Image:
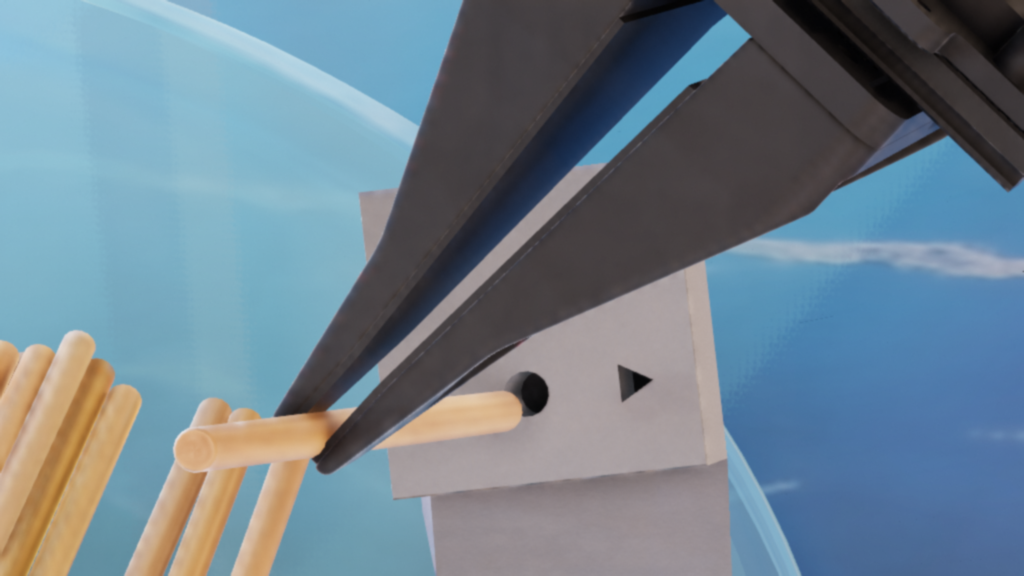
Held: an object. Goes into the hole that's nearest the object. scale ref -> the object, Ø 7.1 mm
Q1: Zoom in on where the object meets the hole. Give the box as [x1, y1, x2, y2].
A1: [450, 330, 580, 460]
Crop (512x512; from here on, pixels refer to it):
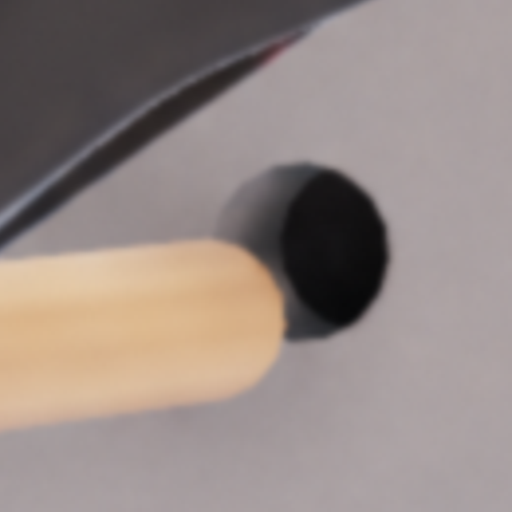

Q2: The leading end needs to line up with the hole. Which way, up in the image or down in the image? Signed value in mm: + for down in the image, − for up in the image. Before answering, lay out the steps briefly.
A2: Leading end at (205, 320), hole at (300, 252)
Gap along the axis ≈ 15.1 mm
Pushed straight in, it lands at (251, 314)
Its miss has a component of 62.0 px down in the image
Scale that way ≈ 22.26 px/mm
Offset = 62.0 / 22.26 = 2.8 mm
Answer: -2.8
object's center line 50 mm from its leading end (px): (43, 340)
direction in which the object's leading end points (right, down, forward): [0.13, 0.01, 0.99]
